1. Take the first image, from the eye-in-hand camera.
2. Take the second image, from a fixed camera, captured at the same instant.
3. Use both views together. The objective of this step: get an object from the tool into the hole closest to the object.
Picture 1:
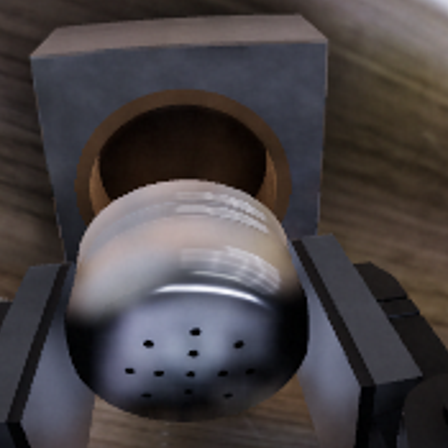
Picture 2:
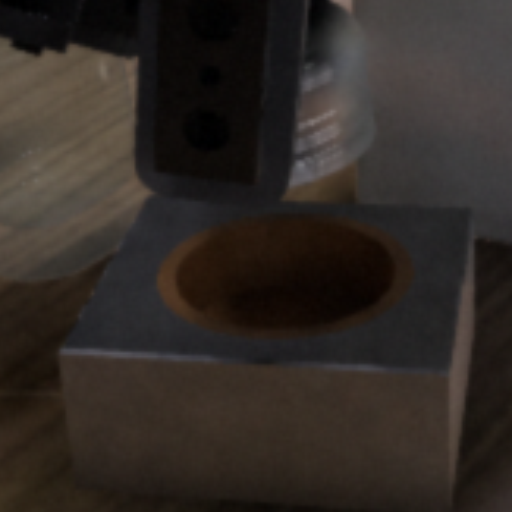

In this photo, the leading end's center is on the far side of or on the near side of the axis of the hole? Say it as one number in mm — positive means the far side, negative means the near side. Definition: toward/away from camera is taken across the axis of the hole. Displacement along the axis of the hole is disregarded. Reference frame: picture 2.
1
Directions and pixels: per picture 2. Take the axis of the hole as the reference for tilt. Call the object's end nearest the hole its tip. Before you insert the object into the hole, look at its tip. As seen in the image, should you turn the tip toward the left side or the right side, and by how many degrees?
The left side, 7.2 degrees
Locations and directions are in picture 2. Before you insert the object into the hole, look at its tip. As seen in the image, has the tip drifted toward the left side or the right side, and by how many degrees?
The right side, 7.2 degrees
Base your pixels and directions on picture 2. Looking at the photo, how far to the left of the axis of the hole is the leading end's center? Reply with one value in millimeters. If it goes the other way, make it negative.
2
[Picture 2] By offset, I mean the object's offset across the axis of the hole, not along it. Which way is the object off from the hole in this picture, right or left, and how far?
Left, 2 mm
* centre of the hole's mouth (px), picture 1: [183, 193]
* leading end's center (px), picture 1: [184, 268]
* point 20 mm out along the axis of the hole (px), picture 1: [185, 252]
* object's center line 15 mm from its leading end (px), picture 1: [188, 341]
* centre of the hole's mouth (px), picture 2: [285, 271]
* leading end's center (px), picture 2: [268, 145]
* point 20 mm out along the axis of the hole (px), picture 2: [279, 158]
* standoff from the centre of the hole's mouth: 22 mm
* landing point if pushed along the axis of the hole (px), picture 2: [275, 270]
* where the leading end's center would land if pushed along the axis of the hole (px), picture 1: [182, 200]
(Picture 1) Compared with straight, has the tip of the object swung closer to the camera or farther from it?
closer
